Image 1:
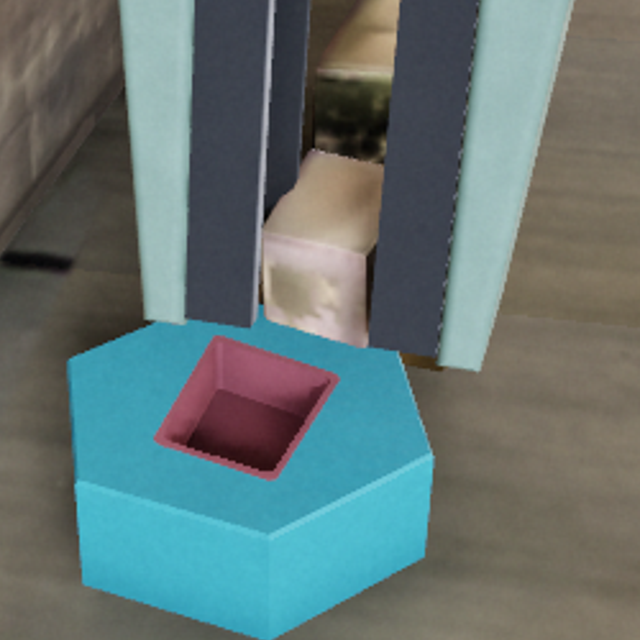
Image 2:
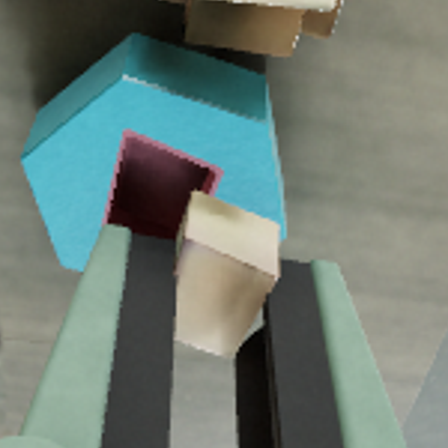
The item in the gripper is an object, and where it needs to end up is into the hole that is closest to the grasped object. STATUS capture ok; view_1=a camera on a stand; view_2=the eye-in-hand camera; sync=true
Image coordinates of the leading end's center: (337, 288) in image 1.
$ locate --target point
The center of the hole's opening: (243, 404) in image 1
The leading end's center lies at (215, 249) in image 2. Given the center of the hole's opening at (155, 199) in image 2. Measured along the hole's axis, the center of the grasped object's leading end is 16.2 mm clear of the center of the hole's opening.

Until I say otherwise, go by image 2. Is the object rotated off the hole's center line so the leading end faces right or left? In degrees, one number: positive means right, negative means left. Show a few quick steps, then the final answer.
Leading end at (215, 249)
10 mm back along its center line: (213, 294)
If it were straight, that would be at (213, 292)
The difference has a component of 0.3 px right
At about 6.74 px/mm, that's 0.3 / 6.74 = 0.0 mm
Its rear end leans asin(0.0 / 10) = 0° that way
So: 0

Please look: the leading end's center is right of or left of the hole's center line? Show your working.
Leading end at (215, 249), hole at (155, 199)
Gap along the axis ≈ 16.2 mm
Pushed straight in, it lands at (218, 190)
Its miss has a component of 62.0 px right
Scale that way ≈ 5.77 px/mm
Offset = 62.0 / 5.77 = 10.7 mm
So: right

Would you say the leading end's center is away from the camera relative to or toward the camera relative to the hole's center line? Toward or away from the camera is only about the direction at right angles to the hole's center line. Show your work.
Image 2: leading end at (215, 249), hole at (155, 199)
Image 1: leading end at (337, 288), hole at (243, 404)
Let g be the gap along the axis, d the offset away from image 2's camera, and s the offset to the right in image 2
s ≈ 10.7 mm
In image 2 it looks 6.4 mm out along the axis: 0.6 g + 0.8 d - 0.05 s = 6.4
In image 1 it looks 13.8 mm out along the axis: 0.79 g - 0.6 d - 0.09 s = 13.8
Solving: g = 16.1 mm, d = -3.4 mm
So: toward
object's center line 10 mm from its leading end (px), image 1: (340, 216)
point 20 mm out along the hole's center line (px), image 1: (243, 268)
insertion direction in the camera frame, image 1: [0.01, 0.78, 0.62]
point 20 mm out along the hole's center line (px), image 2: (144, 275)
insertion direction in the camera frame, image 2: [0.01, -0.69, 0.72]
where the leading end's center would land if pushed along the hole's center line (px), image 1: (332, 396)
